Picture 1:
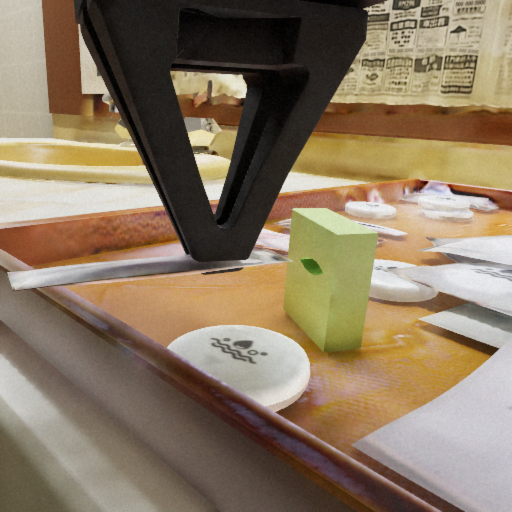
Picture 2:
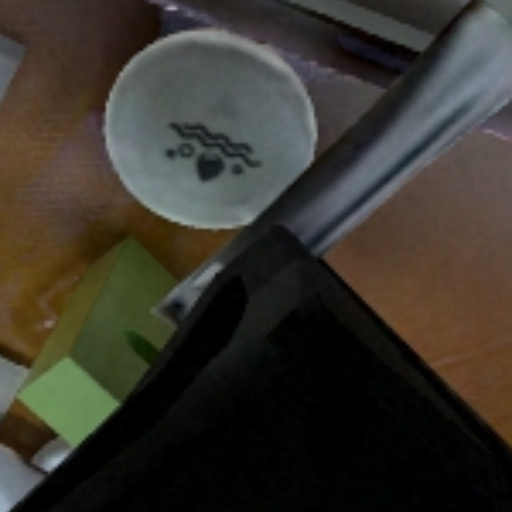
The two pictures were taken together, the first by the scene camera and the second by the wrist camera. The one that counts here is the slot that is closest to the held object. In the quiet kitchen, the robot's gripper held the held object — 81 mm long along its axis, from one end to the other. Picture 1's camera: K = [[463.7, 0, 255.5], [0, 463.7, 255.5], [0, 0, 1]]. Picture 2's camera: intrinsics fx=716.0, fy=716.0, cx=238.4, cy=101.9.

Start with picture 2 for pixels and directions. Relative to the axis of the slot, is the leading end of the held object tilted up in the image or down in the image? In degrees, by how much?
down, 6°
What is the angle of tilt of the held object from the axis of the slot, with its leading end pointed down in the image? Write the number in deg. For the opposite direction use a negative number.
6
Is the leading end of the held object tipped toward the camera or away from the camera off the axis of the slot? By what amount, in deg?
away, 2°
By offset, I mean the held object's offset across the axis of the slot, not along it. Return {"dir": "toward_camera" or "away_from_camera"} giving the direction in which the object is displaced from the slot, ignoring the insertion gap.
{"dir": "toward_camera"}
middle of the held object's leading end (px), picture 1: (281, 254)
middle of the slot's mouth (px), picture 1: (311, 265)
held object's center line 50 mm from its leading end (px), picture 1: (129, 269)
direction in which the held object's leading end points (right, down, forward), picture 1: [0.90, -0.09, 0.44]
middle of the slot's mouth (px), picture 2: (150, 354)
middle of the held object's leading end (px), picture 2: (184, 336)
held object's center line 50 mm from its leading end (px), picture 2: (374, 160)
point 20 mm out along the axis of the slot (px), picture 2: (223, 302)
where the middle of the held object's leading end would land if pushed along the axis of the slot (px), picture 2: (139, 367)
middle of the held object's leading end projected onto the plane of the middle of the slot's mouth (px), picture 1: (314, 253)
